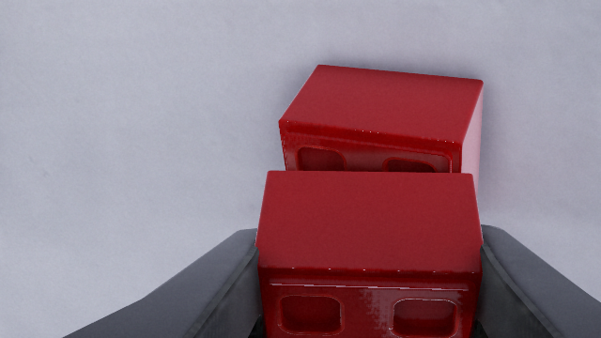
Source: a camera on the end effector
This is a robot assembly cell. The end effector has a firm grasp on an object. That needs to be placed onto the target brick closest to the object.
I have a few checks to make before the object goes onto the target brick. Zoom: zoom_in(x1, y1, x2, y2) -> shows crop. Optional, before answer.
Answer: zoom_in(230, 8, 560, 338)
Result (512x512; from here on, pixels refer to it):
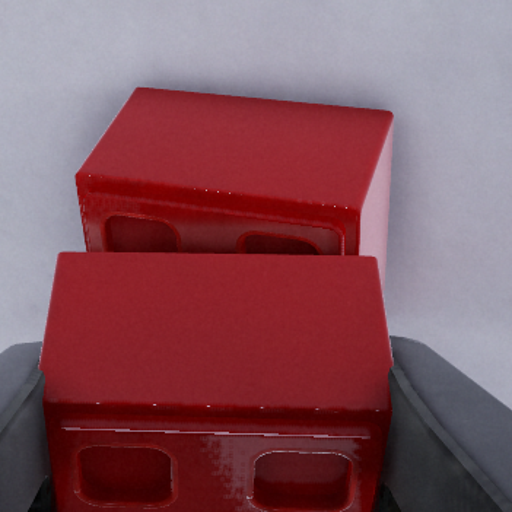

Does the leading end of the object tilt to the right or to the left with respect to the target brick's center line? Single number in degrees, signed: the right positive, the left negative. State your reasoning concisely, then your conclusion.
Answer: Leading end at (213, 360)
10 mm back along its center line: (212, 435)
If it were straight, that would be at (184, 427)
The difference has a component of 29.2 px to the right
At about 10.15 px/mm, that's 29.2 / 10.15 = 2.9 mm
Its back end leans asin(2.9 / 10) = 17° that way, so its leading end points to the left
=> -17

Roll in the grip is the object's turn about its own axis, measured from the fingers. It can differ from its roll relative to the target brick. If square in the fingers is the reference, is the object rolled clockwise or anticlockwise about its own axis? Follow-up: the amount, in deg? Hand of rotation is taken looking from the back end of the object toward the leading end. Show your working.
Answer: Across its leading end, its midline runs from (68, 356) to (362, 363)
Square in the fingers, that would run from (68, 356) to (362, 364)
So it's rolled about 0°
=> 0 deg

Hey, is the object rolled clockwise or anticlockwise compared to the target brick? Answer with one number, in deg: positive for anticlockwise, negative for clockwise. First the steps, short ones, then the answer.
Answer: Across its leading end, its midline runs from (68, 356) to (362, 363)
Matched to the target brick, that would run from (69, 364) to (362, 356)
So it's rolled about 4° clockwise
=> -4
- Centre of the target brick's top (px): (212, 313)
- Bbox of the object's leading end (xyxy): [56, 249, 378, 454]
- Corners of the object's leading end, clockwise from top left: (56, 249), (378, 254), (348, 454), (78, 446)
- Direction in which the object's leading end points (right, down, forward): [0.08, -0.67, 0.74]
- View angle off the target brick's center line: 45 deg
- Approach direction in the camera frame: [0.36, -0.60, 0.72]
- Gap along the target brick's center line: 6.7 mm
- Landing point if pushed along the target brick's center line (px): (231, 319)
